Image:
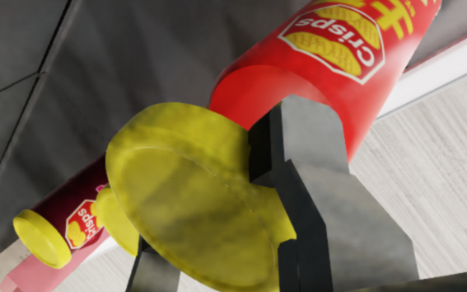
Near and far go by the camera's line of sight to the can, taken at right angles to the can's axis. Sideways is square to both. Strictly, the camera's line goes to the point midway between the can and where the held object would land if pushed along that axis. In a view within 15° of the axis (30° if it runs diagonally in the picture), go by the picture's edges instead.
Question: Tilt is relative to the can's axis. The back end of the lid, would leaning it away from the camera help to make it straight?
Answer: No
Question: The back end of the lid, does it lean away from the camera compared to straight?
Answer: Yes
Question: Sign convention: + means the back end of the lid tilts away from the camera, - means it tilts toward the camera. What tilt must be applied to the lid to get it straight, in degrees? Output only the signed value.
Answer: -5
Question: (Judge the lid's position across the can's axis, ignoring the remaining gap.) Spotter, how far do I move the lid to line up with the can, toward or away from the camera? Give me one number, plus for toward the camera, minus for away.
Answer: -7 mm
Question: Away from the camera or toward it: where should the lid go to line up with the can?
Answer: Away from it
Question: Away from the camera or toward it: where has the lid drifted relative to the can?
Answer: Toward it
